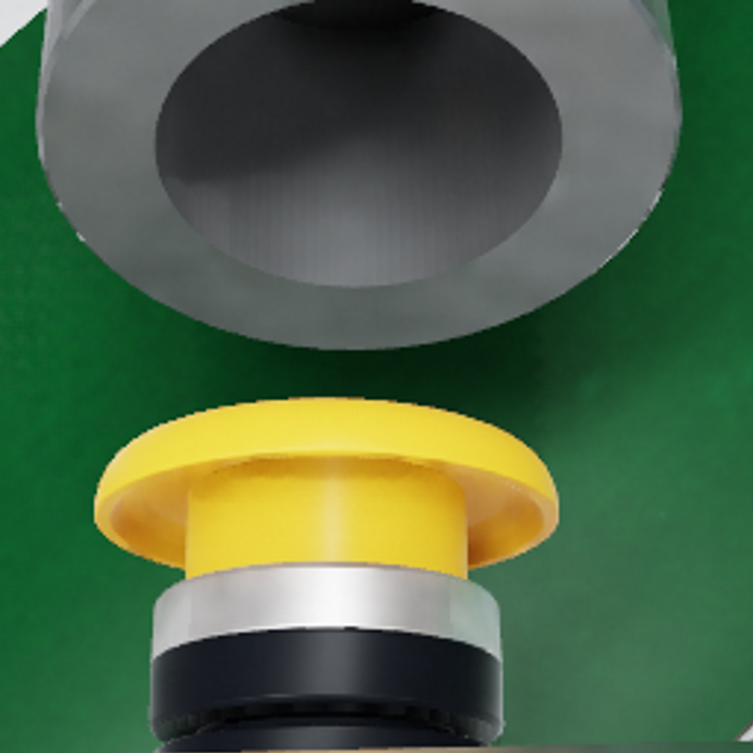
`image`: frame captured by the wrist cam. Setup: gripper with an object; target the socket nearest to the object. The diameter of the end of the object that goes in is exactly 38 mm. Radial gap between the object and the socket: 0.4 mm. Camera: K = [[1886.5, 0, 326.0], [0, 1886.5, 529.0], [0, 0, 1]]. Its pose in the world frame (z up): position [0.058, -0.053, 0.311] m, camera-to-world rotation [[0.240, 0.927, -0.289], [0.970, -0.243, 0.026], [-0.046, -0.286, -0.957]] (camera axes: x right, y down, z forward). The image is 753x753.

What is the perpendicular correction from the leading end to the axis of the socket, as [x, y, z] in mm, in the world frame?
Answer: [1.6, 2.8, -3.1]

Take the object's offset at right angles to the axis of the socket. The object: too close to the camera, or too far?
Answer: Too close

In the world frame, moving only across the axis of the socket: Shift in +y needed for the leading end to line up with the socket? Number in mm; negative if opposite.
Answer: 3

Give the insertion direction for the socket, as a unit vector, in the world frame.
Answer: [-0.94, 0.21, -0.28]

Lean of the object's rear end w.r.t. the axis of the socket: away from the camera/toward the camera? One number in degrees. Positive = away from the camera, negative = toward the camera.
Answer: 15.6

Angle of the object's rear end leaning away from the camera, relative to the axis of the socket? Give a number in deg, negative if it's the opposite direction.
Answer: 15.6
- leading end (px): (326, 460)
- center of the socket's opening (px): (358, 154)
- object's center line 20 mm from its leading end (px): (326, 696)
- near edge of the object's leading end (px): (322, 381)

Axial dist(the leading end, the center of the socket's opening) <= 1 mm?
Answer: no
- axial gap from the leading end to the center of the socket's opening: 38 mm
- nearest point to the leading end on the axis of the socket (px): (364, 481)
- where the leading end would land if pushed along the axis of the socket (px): (324, 131)
